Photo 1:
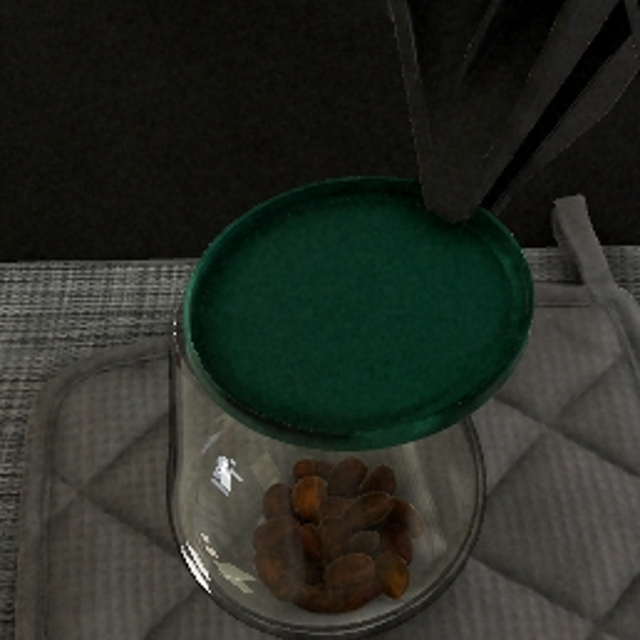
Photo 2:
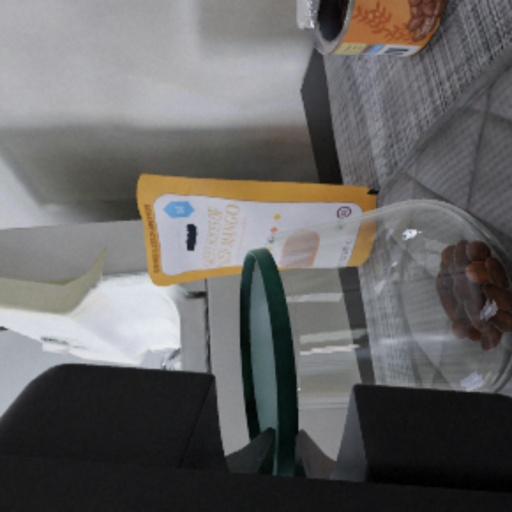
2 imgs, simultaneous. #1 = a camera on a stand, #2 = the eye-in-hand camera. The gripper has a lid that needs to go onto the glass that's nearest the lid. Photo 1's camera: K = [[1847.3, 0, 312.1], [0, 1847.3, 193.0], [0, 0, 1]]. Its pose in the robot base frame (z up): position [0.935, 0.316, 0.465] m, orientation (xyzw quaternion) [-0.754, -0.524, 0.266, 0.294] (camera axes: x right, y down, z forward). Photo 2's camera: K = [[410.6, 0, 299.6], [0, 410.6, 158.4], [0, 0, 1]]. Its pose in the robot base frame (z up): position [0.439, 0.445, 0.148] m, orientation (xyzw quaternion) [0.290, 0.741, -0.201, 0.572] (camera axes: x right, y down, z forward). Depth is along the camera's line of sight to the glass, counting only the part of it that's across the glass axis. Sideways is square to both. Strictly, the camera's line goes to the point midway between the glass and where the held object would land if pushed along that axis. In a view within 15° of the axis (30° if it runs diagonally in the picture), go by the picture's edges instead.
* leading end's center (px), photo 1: (357, 312)
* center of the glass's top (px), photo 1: (300, 312)
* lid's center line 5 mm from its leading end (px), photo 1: (355, 299)
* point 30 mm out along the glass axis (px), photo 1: (288, 231)
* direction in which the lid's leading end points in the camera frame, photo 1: [0.11, 0.73, 0.67]
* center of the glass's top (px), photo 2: (276, 316)
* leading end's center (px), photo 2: (269, 356)
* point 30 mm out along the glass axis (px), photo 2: (204, 326)
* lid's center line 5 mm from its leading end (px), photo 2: (257, 358)
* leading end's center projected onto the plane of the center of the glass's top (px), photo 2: (278, 355)
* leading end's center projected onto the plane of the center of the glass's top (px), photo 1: (358, 323)
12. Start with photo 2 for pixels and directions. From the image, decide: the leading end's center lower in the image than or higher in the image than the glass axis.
lower
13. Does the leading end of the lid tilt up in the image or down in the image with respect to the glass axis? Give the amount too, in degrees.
1° down
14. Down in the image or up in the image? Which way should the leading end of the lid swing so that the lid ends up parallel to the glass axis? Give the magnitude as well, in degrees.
1° up
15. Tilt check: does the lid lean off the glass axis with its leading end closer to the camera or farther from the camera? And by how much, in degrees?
1° farther
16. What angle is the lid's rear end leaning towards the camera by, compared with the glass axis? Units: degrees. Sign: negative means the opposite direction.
1
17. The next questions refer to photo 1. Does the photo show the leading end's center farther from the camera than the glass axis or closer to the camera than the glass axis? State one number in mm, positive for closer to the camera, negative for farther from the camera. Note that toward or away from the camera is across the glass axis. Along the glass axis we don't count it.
6.3
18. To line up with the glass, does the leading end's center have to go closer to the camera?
no
